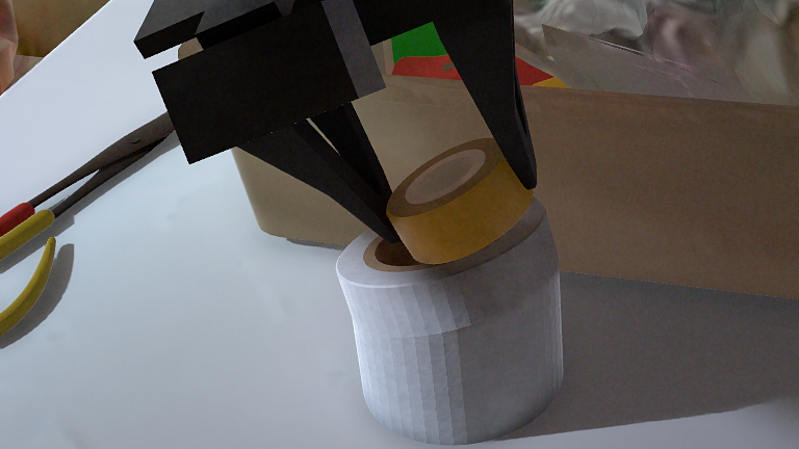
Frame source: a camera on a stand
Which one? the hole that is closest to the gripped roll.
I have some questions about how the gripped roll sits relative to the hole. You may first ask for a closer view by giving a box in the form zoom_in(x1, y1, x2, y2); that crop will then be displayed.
zoom_in(250, 0, 680, 430)
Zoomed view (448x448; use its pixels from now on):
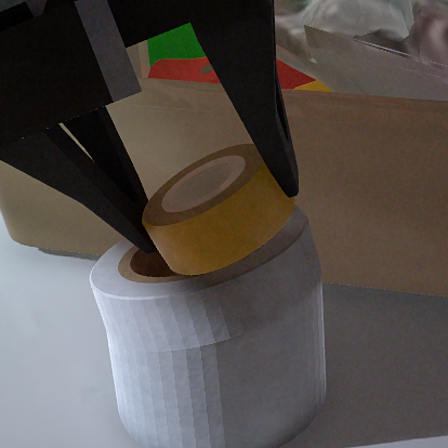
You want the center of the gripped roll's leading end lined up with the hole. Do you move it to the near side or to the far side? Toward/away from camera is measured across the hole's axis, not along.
far side
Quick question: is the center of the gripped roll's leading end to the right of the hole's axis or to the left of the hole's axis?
right
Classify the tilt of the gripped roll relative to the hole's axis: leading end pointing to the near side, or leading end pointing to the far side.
far side
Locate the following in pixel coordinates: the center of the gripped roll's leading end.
(232, 233)
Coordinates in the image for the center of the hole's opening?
(196, 244)
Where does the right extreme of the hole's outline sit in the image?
(263, 224)
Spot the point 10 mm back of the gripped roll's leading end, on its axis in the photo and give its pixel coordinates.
(216, 206)
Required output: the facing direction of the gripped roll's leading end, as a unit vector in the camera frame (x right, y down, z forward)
[0.49, 0.79, 0.36]
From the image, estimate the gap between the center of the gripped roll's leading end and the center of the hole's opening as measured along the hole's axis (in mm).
8
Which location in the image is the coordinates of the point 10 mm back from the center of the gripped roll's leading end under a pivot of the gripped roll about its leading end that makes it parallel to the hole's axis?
(223, 202)
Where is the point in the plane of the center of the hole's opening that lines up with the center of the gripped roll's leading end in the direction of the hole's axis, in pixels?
(240, 257)
